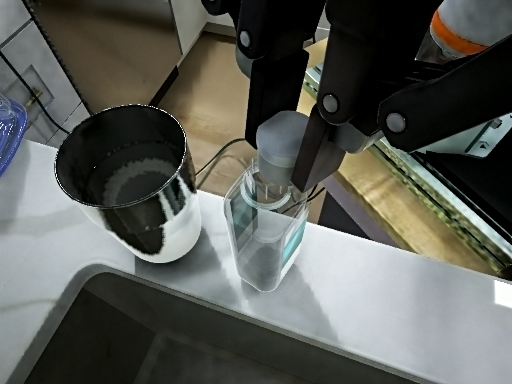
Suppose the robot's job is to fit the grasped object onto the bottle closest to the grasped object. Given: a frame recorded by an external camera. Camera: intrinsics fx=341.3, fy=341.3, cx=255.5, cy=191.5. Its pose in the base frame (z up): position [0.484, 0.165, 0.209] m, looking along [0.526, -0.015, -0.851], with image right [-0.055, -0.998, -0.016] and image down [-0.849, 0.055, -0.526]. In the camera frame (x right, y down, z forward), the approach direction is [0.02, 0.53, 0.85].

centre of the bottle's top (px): [266, 169]
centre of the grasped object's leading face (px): [285, 163]
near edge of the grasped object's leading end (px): [284, 186]
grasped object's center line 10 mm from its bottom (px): [286, 148]
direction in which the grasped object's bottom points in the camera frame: [0.03, 0.51, 0.86]
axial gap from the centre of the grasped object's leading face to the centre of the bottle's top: 6.2 mm
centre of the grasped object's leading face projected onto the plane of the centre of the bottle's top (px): [284, 171]

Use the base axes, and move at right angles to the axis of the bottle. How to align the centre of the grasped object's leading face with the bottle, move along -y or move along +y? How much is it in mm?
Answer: 7.6 mm +y

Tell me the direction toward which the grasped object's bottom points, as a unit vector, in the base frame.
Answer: [0.01, -0.01, -1.00]

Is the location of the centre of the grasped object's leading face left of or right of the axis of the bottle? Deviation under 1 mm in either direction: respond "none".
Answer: right

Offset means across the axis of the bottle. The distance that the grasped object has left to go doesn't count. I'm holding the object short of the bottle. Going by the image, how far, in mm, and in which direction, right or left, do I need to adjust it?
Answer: 7.8 mm, left

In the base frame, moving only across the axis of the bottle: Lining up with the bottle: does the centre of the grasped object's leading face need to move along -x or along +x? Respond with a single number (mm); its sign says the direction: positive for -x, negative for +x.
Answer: -1.7

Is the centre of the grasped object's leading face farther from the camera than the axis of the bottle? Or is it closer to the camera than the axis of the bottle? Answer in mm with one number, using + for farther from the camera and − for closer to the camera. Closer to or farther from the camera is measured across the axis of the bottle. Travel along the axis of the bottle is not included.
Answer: -0.7

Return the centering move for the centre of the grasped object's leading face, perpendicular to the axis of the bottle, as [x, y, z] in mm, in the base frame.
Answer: [1.7, 7.6, 0.0]
